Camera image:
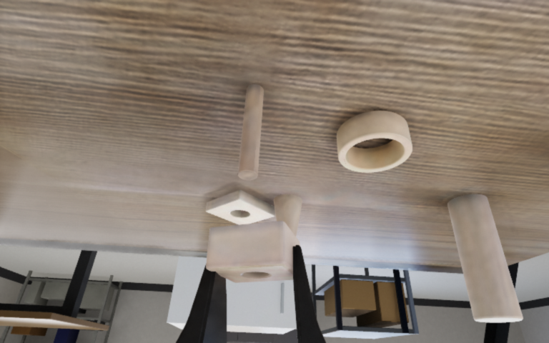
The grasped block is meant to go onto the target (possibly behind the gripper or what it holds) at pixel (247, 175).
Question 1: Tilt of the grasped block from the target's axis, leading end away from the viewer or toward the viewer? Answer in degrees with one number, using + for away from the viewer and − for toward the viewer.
-1
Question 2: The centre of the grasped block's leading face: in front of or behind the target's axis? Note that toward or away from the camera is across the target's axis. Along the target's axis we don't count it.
Behind
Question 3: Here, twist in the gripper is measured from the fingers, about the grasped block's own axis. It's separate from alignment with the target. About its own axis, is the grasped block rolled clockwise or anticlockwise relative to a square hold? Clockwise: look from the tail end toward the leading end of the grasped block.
Anticlockwise
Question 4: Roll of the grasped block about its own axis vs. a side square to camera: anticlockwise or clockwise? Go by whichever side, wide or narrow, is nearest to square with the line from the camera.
Anticlockwise
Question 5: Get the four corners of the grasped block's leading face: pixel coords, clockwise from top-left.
[208, 227], [284, 219], [300, 242], [236, 247]
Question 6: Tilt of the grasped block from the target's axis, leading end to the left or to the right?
Left
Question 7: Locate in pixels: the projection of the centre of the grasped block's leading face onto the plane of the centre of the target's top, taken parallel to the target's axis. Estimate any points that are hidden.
[260, 183]
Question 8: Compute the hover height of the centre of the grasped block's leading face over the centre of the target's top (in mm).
24.0
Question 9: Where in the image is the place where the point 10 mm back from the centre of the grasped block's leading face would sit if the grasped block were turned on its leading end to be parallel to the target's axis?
[255, 259]
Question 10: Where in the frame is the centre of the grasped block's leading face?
[257, 235]
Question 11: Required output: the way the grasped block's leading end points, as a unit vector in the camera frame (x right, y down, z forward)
[0.00, -0.87, 0.49]
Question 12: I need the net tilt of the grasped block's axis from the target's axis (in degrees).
2
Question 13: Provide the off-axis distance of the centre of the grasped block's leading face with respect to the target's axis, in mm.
8.5
